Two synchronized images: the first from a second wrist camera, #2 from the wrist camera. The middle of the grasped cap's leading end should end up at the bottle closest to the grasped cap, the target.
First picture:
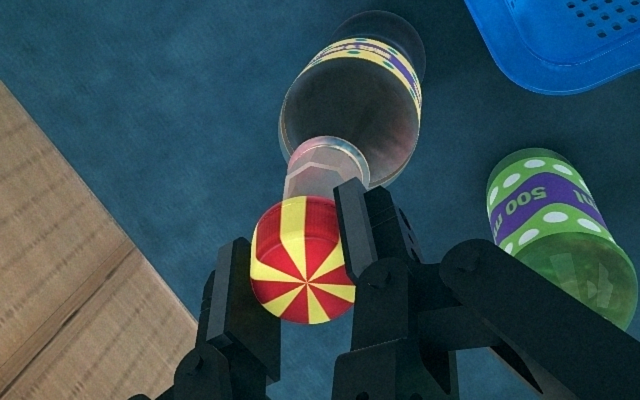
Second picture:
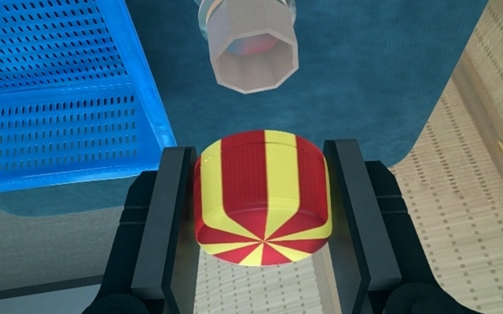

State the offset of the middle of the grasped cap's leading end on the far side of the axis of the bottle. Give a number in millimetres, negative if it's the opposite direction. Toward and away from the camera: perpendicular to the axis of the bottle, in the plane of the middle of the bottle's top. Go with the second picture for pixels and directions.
-0.5

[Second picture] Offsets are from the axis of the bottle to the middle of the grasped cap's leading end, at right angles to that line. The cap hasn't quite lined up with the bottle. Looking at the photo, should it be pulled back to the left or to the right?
It should be pulled back to the right.

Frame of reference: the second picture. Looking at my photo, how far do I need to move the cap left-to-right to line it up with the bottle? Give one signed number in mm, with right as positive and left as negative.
+3.6 mm

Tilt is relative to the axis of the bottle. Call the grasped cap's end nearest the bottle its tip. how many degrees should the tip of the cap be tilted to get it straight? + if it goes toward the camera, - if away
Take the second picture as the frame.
+8°

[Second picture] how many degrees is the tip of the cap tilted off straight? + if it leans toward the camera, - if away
-8°

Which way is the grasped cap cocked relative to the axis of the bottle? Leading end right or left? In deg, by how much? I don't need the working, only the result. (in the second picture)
Right, 5 degrees
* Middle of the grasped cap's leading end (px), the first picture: (308, 244)
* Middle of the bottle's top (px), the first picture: (319, 197)
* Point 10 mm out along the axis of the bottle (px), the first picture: (313, 210)
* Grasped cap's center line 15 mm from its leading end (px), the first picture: (307, 275)
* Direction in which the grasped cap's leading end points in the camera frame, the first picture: [0.02, -0.48, 0.88]
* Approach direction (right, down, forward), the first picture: [0.17, -0.42, 0.89]
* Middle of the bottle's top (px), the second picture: (255, 64)
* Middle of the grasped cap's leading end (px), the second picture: (260, 173)
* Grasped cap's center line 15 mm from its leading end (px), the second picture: (263, 228)
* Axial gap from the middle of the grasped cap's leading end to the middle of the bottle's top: 35.1 mm
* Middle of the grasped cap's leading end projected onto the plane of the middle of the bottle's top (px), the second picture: (243, 65)
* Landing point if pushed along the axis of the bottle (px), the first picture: (328, 193)

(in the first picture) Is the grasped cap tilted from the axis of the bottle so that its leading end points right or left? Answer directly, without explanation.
Left

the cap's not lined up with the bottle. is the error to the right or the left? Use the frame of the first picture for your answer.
to the right

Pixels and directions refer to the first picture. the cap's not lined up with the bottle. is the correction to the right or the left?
to the left
